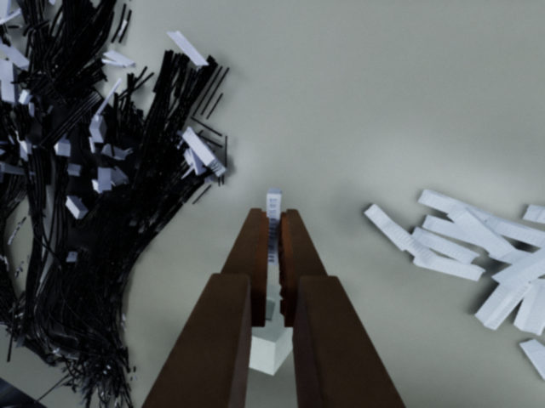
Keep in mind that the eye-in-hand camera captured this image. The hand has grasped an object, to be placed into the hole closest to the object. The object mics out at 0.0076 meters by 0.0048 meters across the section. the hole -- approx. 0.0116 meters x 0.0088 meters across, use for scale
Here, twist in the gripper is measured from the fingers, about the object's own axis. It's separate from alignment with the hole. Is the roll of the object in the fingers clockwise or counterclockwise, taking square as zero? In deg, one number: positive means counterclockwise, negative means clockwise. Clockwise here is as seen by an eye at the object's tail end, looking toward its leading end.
-6
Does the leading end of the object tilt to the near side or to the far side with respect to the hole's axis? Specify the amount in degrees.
Near side, 1°
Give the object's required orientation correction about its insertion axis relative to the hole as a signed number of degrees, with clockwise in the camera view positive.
7°
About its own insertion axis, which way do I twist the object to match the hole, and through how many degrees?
Clockwise, through 7 degrees.
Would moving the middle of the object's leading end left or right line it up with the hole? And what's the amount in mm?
Left, 2.6 mm
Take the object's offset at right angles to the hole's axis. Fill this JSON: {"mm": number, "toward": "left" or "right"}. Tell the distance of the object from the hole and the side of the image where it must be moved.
{"mm": 2.6, "toward": "left"}
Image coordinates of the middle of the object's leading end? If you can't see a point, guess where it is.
(272, 259)
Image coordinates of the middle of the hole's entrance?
(265, 307)
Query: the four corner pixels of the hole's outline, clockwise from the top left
(260, 295), (276, 299), (271, 321), (253, 316)
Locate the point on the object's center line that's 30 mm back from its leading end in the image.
(274, 193)
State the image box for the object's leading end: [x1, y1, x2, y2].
[265, 252, 278, 266]
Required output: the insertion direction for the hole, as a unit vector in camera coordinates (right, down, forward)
[-0.03, 0.90, 0.43]
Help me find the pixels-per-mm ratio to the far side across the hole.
1.9
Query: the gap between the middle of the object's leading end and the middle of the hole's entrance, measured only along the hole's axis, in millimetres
33.0 mm
